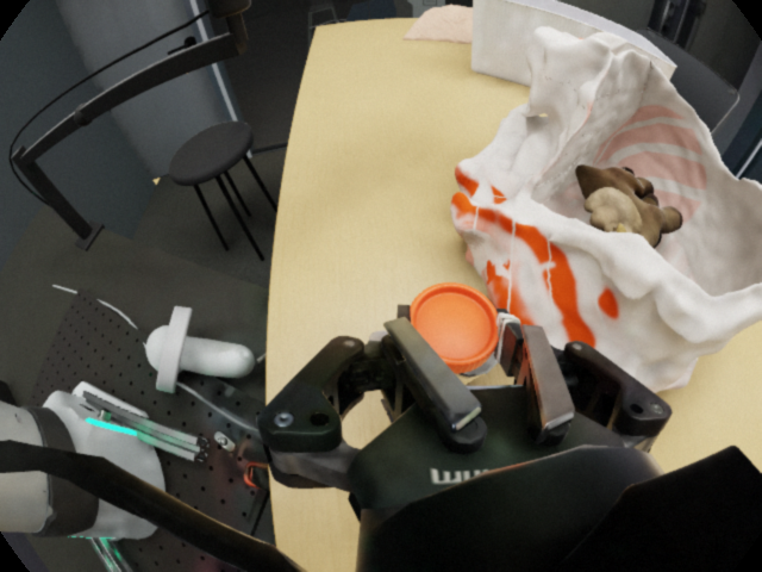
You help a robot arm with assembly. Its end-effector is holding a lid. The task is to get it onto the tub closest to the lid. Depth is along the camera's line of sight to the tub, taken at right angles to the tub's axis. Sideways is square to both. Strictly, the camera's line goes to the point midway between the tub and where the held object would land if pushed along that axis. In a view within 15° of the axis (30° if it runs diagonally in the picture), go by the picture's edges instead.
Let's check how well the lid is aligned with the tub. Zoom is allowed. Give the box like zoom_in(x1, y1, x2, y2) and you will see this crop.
zoom_in(330, 170, 560, 400)
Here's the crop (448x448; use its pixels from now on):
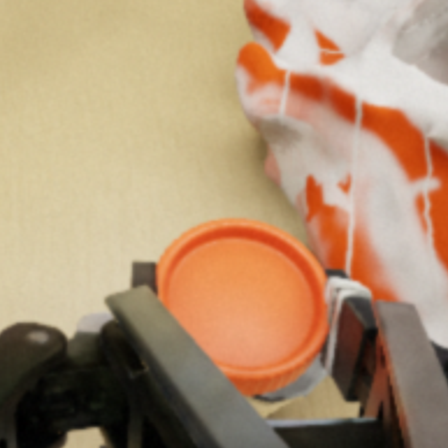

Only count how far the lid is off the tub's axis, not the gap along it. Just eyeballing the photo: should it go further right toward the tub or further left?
It should go further right.

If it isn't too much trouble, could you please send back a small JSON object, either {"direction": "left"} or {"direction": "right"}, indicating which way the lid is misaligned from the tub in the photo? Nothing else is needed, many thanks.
{"direction": "left"}

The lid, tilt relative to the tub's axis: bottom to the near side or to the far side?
Near side

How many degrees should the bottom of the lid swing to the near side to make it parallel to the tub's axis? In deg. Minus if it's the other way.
-6.8

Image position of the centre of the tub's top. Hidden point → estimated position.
(271, 331)

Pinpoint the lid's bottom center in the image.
(238, 310)

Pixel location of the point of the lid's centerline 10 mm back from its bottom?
(244, 292)

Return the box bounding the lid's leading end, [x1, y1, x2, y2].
[146, 235, 325, 396]

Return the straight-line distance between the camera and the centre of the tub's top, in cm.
19.1 cm

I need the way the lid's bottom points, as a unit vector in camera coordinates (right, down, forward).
[0.01, 0.59, 0.81]

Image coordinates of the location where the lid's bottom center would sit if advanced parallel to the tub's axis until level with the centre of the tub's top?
(229, 330)
